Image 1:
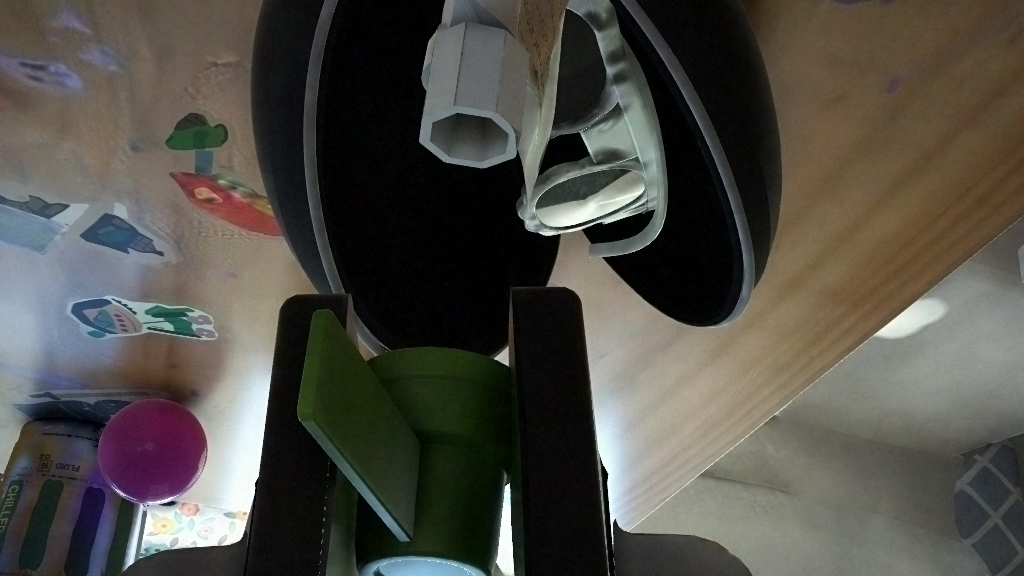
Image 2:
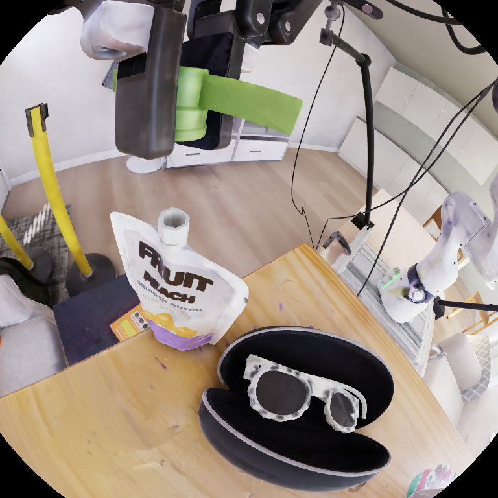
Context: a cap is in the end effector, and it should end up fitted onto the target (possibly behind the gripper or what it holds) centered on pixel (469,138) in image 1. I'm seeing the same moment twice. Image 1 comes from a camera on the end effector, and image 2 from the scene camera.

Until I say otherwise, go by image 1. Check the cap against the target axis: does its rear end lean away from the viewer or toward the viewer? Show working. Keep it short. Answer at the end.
If it were straight, the cap would be seen about 67° from end-on
It's seen about 63° from end-on
Its rear end leans 67 - 63 = 4° toward the viewer, so its leading end points away from the viewer
So: toward
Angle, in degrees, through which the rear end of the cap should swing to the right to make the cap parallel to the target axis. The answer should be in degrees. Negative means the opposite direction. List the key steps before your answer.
Leading end at (440, 386)
10 mm back along its center line: (431, 477)
If it were straight, that would be at (428, 479)
The difference has a component of 2.7 px to the right
At about 10.22 px/mm, that's 2.7 / 10.22 = 0.3 mm
Its rear end leans asin(0.3 / 10) = 2° that way, so its leading end points to the left
So: -2
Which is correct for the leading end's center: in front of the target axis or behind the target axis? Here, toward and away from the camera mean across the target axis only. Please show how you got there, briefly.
Image 1: leading end at (440, 386), target at (469, 138)
Image 2: leading end at (175, 132), target at (173, 218)
Let g be the gap along the axis, d the offset away from image 1's camera, and s the offset to the right in image 1
s ≈ 0.3 mm
In image 1 it looks 25.3 mm out along the axis: 0.82 g + 0.58 d = 25.3
In image 2 it looks 25.9 mm out along the axis: 0.71 g - 0.58 d + 0.4 s = 25.9
Solving: g = 33.4 mm, d = -3.6 mm
So: in front
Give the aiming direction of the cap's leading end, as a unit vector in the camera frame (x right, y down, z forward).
[0.05, -0.85, 0.53]
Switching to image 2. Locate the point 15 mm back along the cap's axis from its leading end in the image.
(181, 83)
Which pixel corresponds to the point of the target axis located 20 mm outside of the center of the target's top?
(176, 174)
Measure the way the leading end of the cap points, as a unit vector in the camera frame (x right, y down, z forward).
[-0.25, 0.66, 0.71]
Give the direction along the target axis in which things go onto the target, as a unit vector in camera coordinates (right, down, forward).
[-0.28, 0.61, 0.75]
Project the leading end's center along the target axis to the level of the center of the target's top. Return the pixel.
(169, 212)
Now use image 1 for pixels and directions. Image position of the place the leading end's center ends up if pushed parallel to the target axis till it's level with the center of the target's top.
(474, 121)
